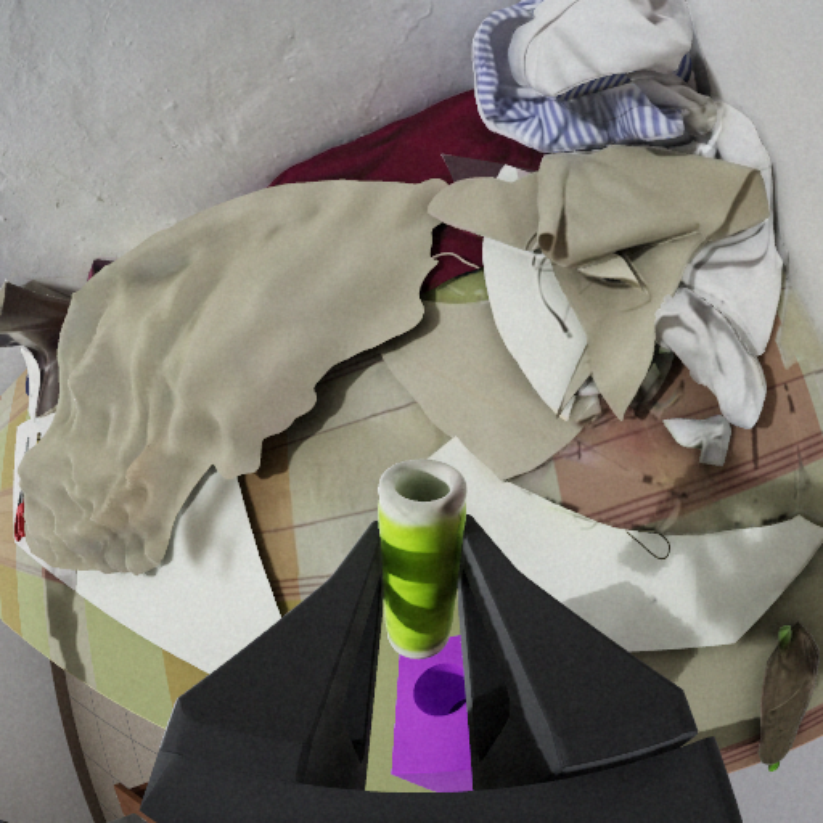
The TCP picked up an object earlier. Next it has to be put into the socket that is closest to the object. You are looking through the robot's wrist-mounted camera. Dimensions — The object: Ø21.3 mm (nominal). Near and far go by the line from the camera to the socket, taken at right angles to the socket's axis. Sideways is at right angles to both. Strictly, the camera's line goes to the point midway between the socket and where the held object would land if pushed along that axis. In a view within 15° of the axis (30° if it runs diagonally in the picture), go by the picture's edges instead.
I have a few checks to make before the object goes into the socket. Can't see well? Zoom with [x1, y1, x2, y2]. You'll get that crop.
[200, 390, 610, 800]
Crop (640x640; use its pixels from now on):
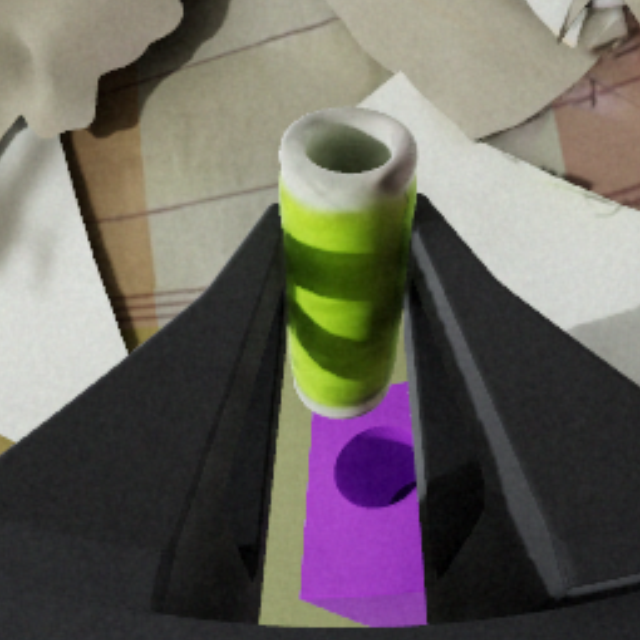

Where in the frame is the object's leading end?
(342, 381)

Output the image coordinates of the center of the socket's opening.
(378, 466)

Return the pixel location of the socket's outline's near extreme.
(406, 496)

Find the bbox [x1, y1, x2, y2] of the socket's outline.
[334, 425, 425, 508]

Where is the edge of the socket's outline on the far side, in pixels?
(353, 436)

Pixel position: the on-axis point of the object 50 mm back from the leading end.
(347, 216)

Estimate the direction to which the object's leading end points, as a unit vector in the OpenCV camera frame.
[-0.01, 0.89, 0.45]

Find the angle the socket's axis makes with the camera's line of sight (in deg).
29°

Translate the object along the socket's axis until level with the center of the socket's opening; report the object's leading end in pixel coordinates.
(379, 427)

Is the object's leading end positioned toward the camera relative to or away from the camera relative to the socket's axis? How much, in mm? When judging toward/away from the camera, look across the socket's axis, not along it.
away, 8.7 mm

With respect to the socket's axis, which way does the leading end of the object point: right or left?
left

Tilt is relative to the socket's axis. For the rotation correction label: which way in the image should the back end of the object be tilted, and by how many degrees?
Left, 19°
